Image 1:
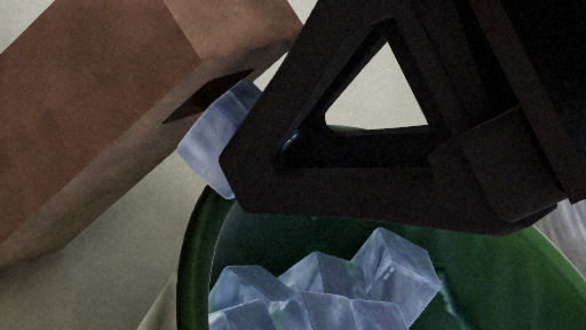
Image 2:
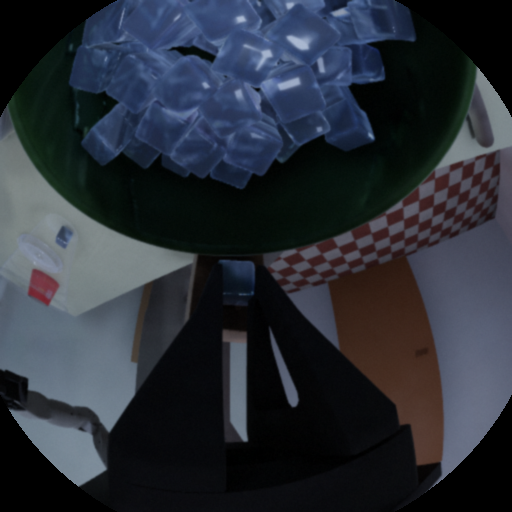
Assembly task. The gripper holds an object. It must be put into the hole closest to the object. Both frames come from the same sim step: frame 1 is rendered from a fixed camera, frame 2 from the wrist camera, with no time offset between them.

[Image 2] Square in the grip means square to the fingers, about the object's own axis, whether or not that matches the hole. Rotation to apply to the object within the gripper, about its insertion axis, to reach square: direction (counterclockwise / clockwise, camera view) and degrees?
clockwise, 3°
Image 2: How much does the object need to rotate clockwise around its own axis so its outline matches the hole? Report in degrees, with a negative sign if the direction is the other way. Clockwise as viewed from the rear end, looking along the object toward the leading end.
1
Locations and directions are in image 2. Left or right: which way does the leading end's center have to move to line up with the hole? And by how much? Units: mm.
3.2 mm left
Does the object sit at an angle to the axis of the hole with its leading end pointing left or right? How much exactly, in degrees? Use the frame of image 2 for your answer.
13 degrees right
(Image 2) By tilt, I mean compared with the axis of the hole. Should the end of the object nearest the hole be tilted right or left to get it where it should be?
left
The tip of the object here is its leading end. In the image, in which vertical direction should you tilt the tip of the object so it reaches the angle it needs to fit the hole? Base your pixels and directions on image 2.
Down
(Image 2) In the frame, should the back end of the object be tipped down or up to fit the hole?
up
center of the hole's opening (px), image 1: (208, 96)
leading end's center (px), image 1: (208, 111)
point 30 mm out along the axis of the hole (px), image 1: (277, 204)
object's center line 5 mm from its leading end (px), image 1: (223, 126)
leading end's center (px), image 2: (232, 289)
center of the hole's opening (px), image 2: (225, 291)
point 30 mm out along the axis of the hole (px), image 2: (245, 263)
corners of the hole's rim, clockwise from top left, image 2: (209, 272), (242, 278), (242, 310), (205, 304)
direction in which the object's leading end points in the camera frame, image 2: [-0.18, 0.48, 0.86]
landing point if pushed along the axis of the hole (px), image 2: (230, 292)
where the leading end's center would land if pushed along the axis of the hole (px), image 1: (200, 98)
